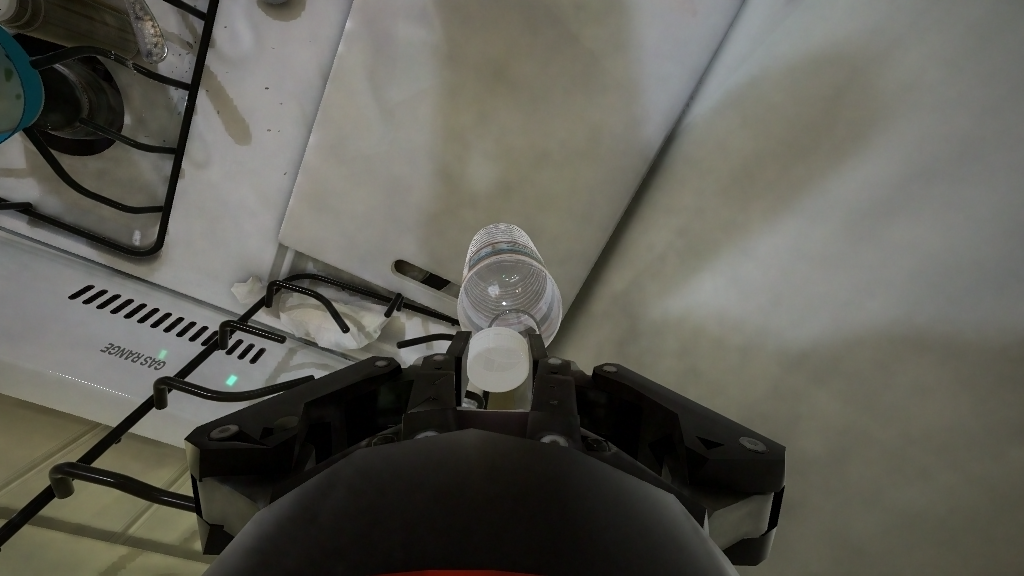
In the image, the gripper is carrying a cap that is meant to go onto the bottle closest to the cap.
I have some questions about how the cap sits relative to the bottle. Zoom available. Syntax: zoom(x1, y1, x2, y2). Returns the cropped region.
zoom(420, 270, 570, 420)
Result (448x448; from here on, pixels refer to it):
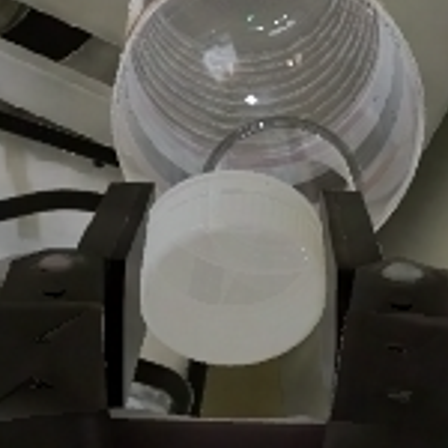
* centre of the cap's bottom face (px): (232, 245)
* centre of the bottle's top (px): (282, 196)
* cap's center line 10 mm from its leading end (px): (232, 288)
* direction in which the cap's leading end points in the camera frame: [-0.04, -0.49, 0.87]
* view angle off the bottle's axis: 26.0°
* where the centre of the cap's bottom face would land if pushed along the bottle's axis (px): (229, 197)
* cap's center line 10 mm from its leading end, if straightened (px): (234, 277)
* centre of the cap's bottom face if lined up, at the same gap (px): (290, 242)
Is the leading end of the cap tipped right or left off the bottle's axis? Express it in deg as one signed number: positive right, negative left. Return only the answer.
2.6
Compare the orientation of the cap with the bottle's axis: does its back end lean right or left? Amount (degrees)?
left, 2.6°
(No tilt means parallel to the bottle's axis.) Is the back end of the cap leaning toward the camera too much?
No
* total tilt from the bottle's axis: 11.3°
